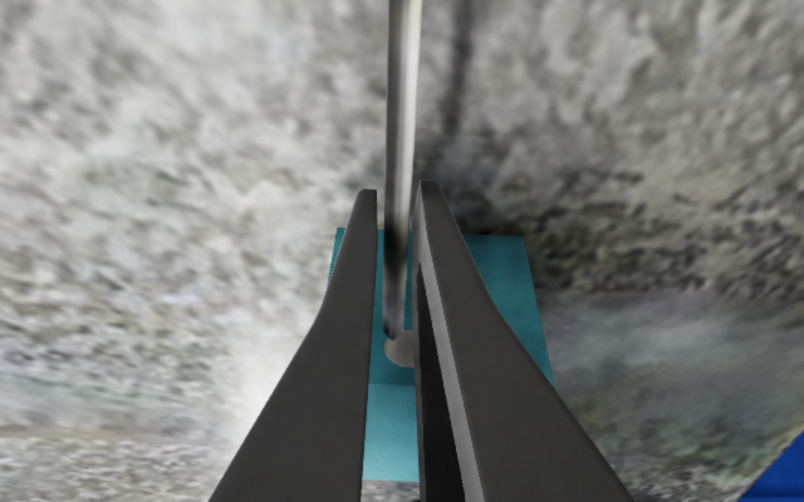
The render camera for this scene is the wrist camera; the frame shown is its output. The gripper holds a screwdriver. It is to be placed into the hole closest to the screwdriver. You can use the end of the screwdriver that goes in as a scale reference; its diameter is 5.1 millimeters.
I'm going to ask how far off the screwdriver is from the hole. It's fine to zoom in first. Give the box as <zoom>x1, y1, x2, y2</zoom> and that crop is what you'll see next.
<zoom>290, 240, 450, 400</zoom>
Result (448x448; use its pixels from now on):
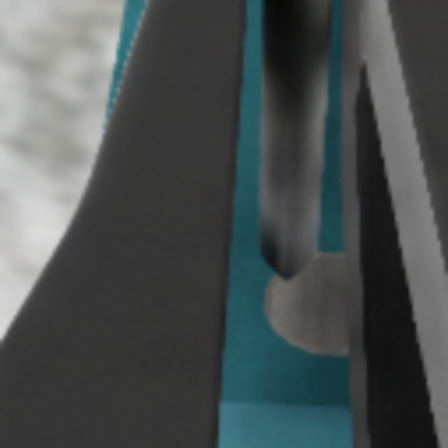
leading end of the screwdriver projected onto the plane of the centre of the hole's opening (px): x=285, y=313
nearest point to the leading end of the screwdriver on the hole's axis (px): x=332, y=265
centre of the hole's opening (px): x=329, y=302
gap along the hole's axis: 0.5 cm
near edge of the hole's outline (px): x=327, y=349
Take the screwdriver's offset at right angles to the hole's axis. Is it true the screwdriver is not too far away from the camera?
Yes
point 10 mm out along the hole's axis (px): x=335, y=229
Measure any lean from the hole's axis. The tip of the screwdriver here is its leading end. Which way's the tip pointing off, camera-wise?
Away from the camera.
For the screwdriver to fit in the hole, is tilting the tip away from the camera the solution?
No
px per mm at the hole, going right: 11.0
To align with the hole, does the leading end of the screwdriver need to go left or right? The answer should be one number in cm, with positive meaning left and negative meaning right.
-0.4
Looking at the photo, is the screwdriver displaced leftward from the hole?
Yes
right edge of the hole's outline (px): x=388, y=306
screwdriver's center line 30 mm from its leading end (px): x=295, y=59
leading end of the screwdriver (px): x=287, y=276
